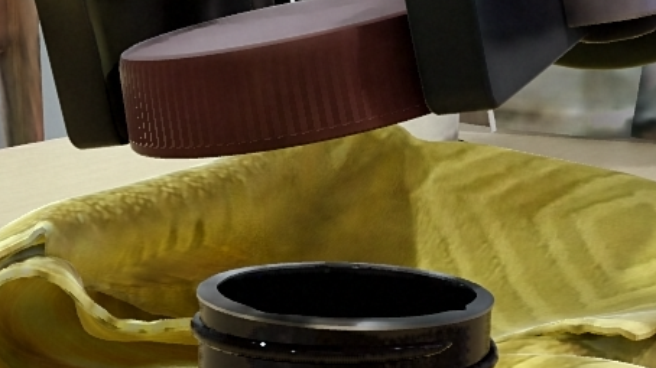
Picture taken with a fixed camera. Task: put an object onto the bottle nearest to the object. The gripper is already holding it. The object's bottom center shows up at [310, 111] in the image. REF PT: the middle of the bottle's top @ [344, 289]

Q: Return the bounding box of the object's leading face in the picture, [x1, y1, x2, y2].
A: [131, 68, 491, 159]

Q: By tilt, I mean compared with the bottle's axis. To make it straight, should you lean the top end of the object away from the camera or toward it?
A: away

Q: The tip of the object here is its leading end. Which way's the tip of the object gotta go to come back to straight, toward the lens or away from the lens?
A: Toward

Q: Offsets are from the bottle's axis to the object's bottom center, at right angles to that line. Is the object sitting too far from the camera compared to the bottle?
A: No

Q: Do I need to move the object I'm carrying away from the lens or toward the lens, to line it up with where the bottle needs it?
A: I need to move it away from the lens.

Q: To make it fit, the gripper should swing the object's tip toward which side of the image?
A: Left

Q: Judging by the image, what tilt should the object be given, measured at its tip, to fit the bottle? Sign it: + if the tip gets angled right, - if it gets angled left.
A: -12°

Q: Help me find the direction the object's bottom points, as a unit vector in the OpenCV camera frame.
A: [0.20, 0.97, 0.15]

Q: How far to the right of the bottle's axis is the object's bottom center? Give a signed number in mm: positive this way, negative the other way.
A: -4.4

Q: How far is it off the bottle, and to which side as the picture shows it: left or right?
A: 4.4 mm to the left

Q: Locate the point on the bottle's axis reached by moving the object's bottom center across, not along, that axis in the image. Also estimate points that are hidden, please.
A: [349, 108]

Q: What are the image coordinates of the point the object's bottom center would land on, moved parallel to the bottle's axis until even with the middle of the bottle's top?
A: [306, 297]

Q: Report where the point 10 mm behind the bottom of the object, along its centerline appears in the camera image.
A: [293, 25]
